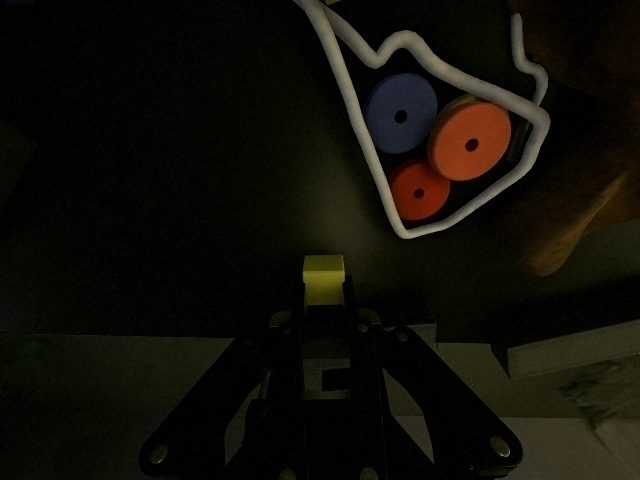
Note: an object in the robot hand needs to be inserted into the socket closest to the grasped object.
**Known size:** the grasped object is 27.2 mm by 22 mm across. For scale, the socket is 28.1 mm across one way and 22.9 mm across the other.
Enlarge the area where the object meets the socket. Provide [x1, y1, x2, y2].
[280, 240, 380, 340]
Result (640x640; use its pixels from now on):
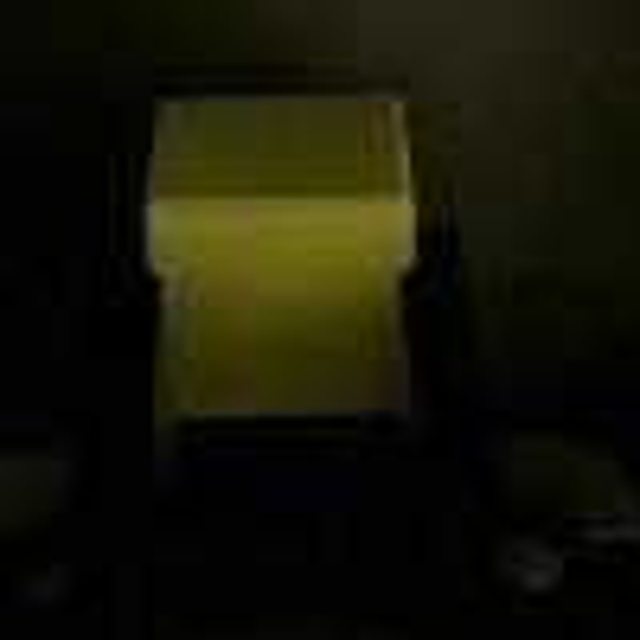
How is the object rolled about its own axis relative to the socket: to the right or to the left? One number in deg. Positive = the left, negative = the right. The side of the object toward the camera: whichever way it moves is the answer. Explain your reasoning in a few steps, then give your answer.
Across its leading end, its midline runs from (167, 356) to (407, 351)
Matched to the socket, that would run from (167, 356) to (407, 351)
So it's rolled about 0°
Answer: 0
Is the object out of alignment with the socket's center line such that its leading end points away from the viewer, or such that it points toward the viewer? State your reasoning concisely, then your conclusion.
If it were straight, the object would be seen about 45° from end-on
It's seen about 51° from end-on
Its tail end leans 51 - 45 = 6° away from the viewer, so its leading end points toward the viewer
Answer: toward
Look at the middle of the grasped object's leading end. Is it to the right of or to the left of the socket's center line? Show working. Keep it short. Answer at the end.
Leading end at (287, 354), socket at (268, 450)
Gap along the axis ≈ 6.7 mm
Pushed straight in, it lands at (288, 396)
Its miss has a component of 22.9 px to the right
Scale that way ≈ 8.81 px/mm
Offset = 22.9 / 8.81 = 2.6 mm
Answer: right
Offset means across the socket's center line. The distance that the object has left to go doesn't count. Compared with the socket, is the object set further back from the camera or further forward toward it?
Further back
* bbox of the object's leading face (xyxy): [160, 291, 414, 423]
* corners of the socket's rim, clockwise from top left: (150, 377), (389, 372), (402, 533), (134, 538)
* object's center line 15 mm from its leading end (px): (282, 245)
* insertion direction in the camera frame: [0.04, 0.85, 0.53]
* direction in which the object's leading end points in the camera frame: [0.04, 0.89, 0.44]
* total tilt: 6 degrees
